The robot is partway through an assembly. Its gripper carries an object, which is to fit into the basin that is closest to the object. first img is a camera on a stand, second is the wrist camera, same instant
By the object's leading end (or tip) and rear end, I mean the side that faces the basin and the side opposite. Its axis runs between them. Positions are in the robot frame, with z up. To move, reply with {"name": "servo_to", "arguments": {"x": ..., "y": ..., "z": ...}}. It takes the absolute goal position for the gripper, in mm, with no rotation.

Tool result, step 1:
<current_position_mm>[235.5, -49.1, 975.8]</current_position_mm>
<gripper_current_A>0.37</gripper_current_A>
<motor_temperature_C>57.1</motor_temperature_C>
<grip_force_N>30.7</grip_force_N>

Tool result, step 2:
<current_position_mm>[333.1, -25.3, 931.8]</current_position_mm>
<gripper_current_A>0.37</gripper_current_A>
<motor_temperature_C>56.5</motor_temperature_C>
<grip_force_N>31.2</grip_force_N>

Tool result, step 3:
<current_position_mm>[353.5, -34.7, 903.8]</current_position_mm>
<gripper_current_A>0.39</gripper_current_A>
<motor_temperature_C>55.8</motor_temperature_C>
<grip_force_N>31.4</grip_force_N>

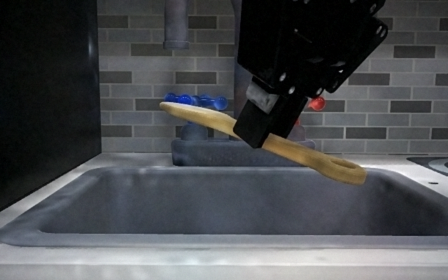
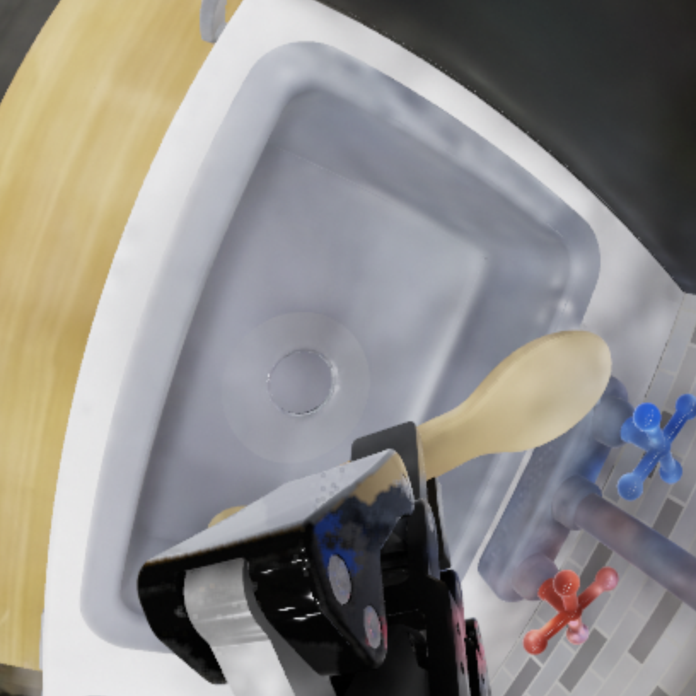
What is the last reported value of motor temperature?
55.8 C

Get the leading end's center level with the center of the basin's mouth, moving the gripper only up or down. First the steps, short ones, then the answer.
Now at [353.5, -34.7, 903.8]
Move by [0.0, 0.0, -35.6]
x: 353.5 + 0.0 = 353.5
y: -34.7 + 0.0 = -34.7
z: 903.8 - 35.6 = 868.2
Final answer: {"name": "servo_to", "arguments": {"x": 353.5, "y": -34.7, "z": 868.2}}

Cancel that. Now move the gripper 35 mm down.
{"name": "servo_to", "arguments": {"x": 353.5, "y": -34.7, "z": 868.8}}
